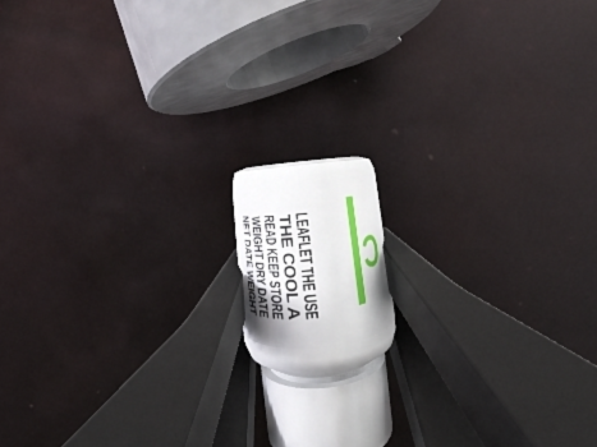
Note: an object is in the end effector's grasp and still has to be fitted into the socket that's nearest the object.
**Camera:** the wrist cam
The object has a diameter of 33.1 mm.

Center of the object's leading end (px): (301, 162)
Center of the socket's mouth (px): (298, 59)
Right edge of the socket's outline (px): (369, 32)
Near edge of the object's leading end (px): (298, 161)
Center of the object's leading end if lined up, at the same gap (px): (334, 150)
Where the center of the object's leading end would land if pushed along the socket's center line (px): (265, 68)
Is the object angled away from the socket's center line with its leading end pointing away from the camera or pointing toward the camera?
Away
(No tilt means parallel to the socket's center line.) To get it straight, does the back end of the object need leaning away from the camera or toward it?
Away from the camera
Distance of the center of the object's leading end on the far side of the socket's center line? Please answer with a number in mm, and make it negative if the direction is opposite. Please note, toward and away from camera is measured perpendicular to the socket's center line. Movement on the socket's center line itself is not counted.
-4.6
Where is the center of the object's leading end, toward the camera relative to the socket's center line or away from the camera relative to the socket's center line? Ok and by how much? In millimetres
Toward, 4.6 mm
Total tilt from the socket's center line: 15°
